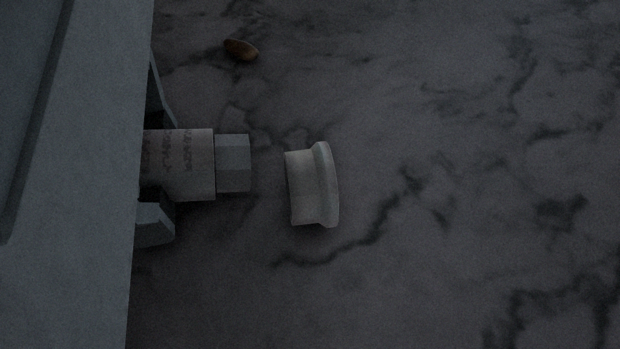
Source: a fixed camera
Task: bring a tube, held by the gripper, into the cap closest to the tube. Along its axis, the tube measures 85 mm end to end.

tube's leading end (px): (248, 163)
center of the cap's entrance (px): (287, 188)
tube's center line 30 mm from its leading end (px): (172, 165)
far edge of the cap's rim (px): (286, 188)
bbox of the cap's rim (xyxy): [283, 156, 291, 221]
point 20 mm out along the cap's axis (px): (236, 195)
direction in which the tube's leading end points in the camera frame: [0.97, -0.04, 0.22]
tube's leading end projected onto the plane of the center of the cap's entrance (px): (283, 159)
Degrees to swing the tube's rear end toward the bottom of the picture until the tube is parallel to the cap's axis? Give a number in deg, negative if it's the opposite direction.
+4
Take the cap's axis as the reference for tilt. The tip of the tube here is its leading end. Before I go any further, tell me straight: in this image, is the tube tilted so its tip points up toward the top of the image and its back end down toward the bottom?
No
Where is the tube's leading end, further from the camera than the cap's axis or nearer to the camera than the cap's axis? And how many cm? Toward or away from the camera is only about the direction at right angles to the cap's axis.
Unclear from this view: somewhere between 0.00 cm and 2.70 cm further. I'd look again from closer, or from another side.
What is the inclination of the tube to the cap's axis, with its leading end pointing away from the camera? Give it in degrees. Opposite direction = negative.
+7
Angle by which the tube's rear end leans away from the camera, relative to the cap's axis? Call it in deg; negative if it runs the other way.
-7
